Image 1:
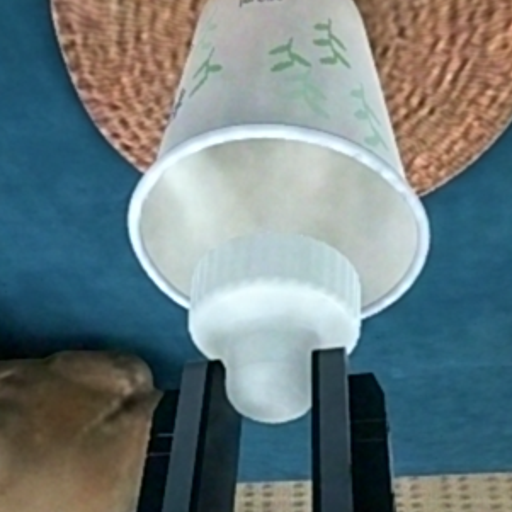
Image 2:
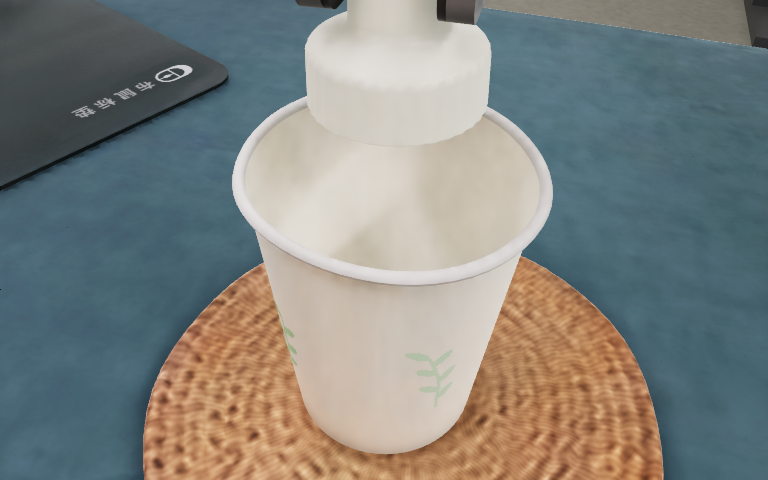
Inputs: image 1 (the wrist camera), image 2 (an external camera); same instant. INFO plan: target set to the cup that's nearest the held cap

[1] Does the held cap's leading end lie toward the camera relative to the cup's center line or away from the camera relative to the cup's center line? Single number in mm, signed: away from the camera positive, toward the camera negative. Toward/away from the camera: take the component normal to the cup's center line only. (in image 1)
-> -2.9
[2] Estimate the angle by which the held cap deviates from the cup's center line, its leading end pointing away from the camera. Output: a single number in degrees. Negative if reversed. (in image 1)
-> 1
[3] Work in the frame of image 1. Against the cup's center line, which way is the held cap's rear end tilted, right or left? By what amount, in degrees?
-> Left, 1°
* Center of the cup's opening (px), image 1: (282, 250)
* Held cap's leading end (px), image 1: (276, 289)
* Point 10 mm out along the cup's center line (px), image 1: (281, 282)
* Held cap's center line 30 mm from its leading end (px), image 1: (271, 402)
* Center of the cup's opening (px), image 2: (395, 161)
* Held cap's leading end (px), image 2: (397, 98)
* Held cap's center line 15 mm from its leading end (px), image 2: (397, 31)
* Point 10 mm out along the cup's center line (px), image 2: (396, 123)
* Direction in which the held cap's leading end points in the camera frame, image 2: [0.00, 0.75, 0.66]
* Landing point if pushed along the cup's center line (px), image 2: (395, 153)
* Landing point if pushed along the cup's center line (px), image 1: (276, 242)
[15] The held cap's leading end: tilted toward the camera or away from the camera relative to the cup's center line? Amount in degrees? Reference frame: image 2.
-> Toward, 1°
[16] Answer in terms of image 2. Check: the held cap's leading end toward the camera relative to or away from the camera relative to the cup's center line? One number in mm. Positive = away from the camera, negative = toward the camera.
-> 3.2
